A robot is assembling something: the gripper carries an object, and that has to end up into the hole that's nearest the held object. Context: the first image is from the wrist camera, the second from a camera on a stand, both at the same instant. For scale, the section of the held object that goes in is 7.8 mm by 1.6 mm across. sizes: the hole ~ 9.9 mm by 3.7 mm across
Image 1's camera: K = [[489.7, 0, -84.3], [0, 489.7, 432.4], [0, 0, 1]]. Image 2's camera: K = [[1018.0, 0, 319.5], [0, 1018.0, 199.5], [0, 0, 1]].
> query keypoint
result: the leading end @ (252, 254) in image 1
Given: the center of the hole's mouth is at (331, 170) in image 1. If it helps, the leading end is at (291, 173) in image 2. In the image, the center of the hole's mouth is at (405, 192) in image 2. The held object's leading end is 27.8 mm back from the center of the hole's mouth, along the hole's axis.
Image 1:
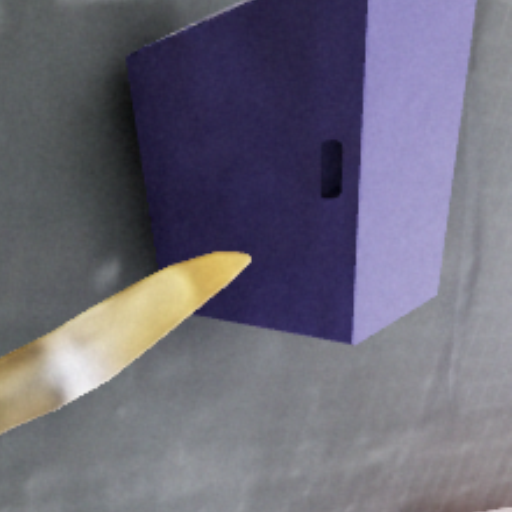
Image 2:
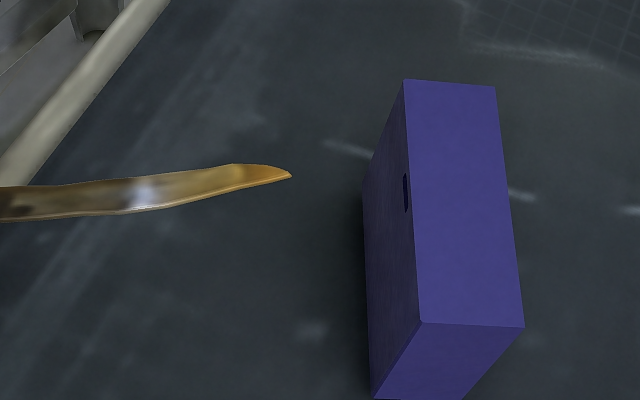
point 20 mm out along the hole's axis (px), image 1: (242, 219)
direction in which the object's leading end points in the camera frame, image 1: [0.88, -0.46, -0.06]
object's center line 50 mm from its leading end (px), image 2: (61, 188)
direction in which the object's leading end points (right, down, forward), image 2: [1.00, -0.07, 0.04]
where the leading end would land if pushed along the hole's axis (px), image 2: (415, 182)
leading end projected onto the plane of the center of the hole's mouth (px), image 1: (385, 179)
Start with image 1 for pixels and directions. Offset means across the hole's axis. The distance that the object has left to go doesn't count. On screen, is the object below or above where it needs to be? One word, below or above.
below
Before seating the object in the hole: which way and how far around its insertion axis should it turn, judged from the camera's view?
clockwise 21°
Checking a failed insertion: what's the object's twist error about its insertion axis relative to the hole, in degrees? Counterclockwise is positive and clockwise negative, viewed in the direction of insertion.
21°
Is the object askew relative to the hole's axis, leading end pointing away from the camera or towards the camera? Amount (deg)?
towards, 10°
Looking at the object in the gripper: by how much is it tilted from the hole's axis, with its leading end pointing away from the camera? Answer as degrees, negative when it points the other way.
-10
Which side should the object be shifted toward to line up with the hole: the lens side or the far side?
the far side
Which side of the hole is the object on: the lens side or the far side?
the lens side
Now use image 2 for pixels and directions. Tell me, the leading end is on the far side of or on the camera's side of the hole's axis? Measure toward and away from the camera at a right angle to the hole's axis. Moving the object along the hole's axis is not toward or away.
camera's side
